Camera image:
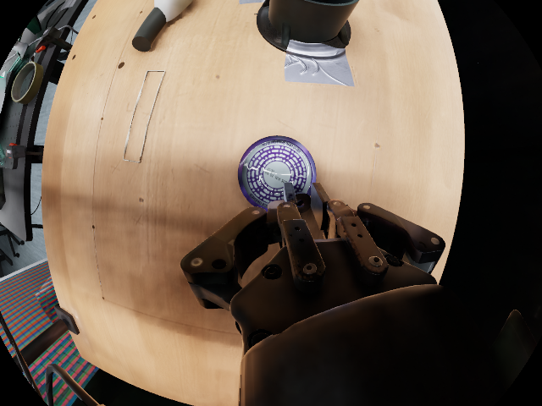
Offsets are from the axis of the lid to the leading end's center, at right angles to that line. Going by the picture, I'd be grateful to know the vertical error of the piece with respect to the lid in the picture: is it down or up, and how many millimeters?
Down, 23.0 mm
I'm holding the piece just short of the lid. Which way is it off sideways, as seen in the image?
Right.
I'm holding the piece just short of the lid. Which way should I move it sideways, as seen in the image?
Left.
